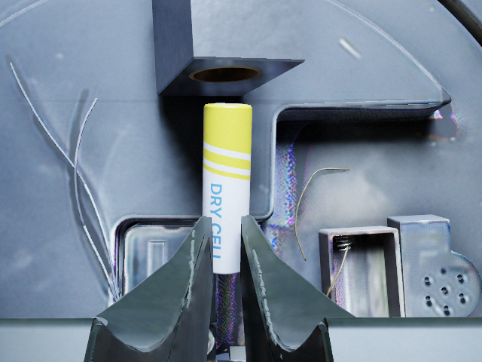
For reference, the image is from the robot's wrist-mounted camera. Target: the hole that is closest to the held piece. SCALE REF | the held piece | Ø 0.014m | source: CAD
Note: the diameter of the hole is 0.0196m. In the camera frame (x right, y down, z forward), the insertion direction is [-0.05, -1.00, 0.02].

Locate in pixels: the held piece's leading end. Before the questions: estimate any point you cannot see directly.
[228, 103]
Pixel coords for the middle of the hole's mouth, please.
[225, 75]
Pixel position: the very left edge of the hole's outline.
[193, 76]
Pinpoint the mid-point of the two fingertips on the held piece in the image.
[225, 211]
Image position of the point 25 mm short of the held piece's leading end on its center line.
[226, 188]
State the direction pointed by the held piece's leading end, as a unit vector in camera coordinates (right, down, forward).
[0.03, -0.99, -0.17]
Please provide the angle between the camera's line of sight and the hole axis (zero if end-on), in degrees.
78 degrees
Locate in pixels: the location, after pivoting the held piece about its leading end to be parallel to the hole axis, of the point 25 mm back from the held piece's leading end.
[232, 190]
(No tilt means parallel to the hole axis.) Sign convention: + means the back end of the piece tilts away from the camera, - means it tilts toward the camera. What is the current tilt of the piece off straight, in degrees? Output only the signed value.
+11
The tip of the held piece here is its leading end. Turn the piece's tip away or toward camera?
away
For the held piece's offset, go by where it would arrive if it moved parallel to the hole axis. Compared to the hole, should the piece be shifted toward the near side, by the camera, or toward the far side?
Toward the far side, 8.3 mm.
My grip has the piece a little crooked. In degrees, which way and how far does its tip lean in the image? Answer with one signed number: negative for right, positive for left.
-4°
